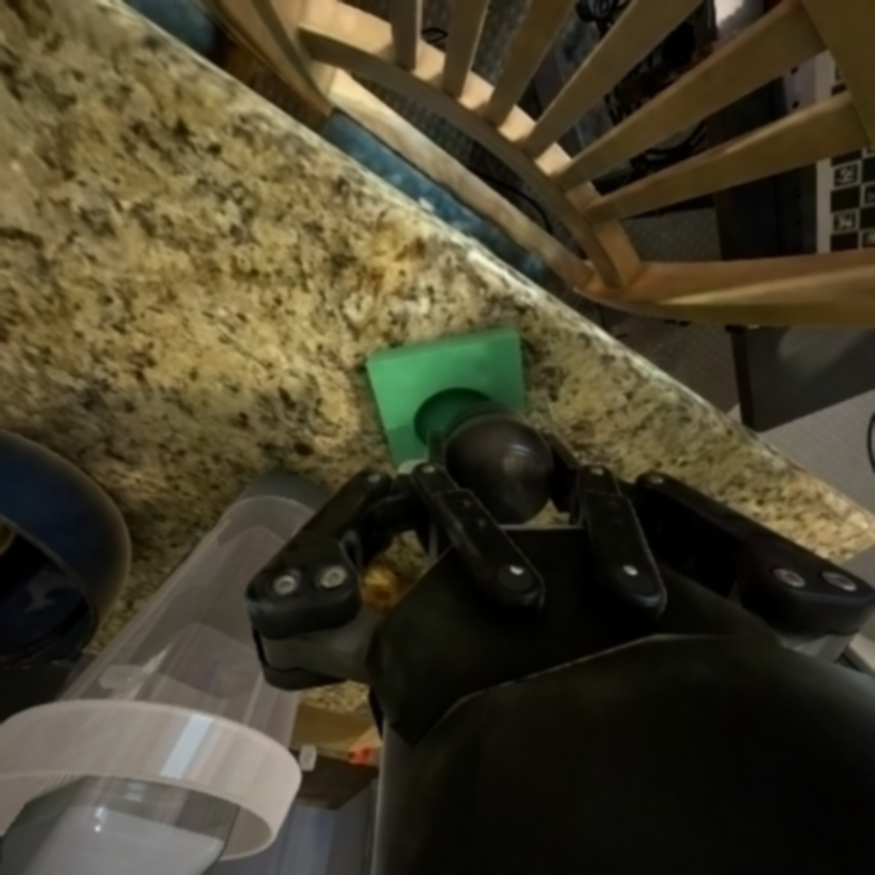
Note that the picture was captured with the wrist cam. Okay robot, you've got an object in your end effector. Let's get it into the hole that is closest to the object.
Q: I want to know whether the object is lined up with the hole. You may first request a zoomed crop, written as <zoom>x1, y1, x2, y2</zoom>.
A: <zoom>310, 360, 580, 630</zoom>
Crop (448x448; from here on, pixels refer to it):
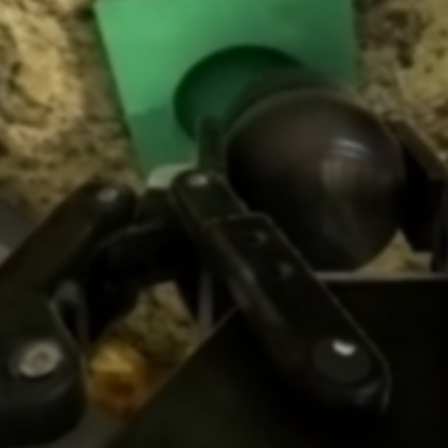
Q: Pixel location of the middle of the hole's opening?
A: [246, 117]
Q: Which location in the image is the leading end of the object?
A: [293, 136]
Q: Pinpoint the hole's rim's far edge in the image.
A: [260, 179]
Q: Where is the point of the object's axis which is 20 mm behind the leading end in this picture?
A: [304, 171]
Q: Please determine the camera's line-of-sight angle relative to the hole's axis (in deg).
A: 29.0
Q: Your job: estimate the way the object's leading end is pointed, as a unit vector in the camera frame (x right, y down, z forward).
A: [-0.03, -0.48, 0.88]
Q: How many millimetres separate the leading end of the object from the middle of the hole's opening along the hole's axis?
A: 20.7 mm
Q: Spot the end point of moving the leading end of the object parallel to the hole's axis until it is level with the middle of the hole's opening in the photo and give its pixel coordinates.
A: [285, 105]
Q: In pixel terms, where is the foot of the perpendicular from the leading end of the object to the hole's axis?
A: [251, 148]
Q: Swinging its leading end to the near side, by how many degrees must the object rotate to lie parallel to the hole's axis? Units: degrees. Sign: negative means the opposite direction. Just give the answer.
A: 0.7
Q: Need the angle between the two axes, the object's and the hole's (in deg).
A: 1.1
